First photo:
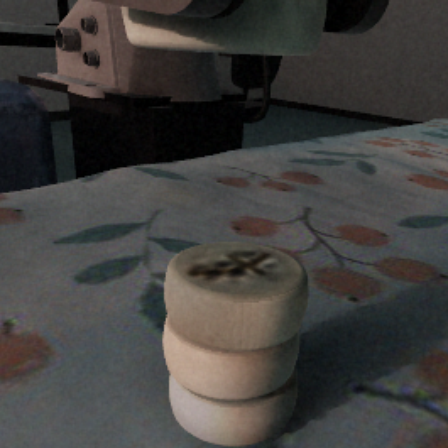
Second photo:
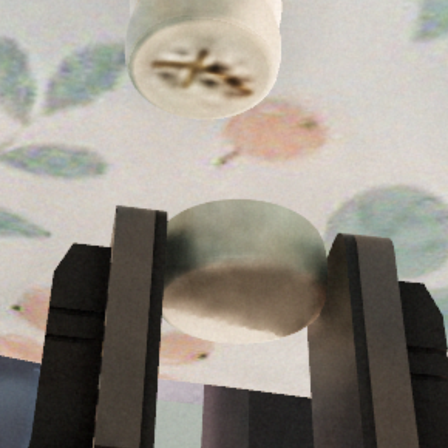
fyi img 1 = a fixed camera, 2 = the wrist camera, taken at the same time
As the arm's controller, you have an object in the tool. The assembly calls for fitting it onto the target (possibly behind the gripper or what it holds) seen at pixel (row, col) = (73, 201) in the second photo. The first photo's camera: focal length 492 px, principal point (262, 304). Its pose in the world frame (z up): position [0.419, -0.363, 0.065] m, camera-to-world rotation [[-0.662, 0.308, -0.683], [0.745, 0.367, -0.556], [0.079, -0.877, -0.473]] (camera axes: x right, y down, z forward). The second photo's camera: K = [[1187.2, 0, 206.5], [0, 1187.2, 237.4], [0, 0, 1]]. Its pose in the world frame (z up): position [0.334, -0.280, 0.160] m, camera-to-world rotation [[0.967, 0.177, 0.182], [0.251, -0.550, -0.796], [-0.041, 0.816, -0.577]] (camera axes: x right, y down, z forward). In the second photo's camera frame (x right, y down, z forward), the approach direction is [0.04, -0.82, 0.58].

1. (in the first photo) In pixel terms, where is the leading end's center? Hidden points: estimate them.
(224, 50)

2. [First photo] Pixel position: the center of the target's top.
(238, 265)

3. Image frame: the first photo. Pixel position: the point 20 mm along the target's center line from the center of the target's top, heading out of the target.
(246, 143)

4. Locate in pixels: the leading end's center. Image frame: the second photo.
(239, 243)

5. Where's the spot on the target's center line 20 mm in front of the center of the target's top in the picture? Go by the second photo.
(195, 172)

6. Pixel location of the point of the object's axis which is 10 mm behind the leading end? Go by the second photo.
(238, 305)

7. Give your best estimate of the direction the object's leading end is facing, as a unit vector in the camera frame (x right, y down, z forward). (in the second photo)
[0.03, -0.83, 0.55]

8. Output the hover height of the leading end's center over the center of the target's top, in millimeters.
32 mm

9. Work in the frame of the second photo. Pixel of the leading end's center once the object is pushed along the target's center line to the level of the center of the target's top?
(244, 75)

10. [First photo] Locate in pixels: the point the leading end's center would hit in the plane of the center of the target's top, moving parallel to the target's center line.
(215, 278)

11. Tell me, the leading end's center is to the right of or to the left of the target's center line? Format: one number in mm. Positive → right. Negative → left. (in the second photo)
+7

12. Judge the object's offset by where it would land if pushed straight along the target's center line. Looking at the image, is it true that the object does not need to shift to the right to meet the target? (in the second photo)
Yes

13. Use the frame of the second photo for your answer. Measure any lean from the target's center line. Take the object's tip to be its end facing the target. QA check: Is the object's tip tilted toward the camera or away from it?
The tip is tilted 2° toward the camera.

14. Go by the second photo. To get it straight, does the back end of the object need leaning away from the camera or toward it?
Toward the camera

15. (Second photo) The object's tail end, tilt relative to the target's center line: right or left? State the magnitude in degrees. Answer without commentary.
right, 1°

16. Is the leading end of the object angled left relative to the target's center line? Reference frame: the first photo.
no

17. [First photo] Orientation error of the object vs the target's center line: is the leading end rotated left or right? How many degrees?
right, 2°
